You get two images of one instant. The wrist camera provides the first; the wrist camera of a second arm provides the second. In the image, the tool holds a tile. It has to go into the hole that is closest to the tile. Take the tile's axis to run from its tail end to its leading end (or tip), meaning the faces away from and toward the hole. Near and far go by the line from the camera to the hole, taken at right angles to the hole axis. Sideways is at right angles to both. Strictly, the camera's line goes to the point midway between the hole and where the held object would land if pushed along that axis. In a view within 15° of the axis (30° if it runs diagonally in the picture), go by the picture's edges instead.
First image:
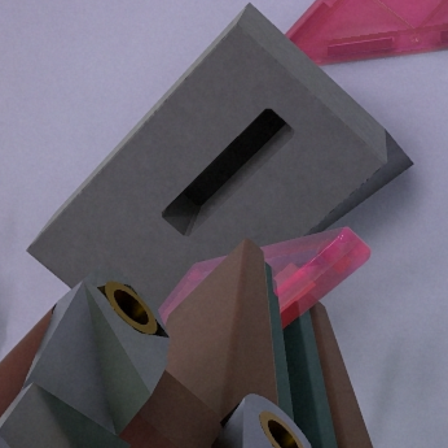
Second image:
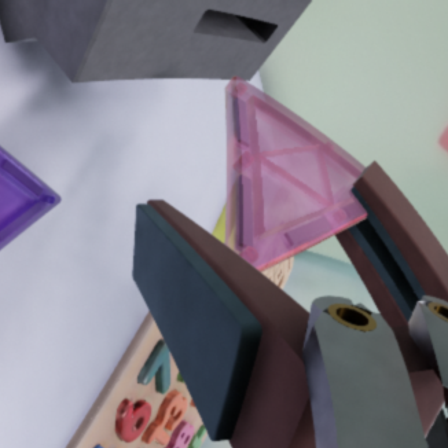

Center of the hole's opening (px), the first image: (225, 175)
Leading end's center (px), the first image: (203, 271)
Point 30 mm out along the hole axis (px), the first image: (204, 231)
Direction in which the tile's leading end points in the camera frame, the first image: [0.17, -0.35, 0.92]
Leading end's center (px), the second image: (230, 81)
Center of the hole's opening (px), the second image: (239, 27)
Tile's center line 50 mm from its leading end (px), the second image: (337, 220)
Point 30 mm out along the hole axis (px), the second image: (301, 93)
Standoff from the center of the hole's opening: 16.8 mm
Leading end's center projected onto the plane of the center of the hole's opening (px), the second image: (196, 45)
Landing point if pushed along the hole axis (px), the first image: (215, 238)

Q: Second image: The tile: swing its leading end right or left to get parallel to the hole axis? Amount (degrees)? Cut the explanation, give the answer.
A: Right, 1°

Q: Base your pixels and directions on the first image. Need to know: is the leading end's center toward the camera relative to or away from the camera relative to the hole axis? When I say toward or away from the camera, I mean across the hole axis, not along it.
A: Away

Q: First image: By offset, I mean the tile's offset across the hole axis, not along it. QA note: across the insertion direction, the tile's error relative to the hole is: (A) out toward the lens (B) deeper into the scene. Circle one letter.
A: B
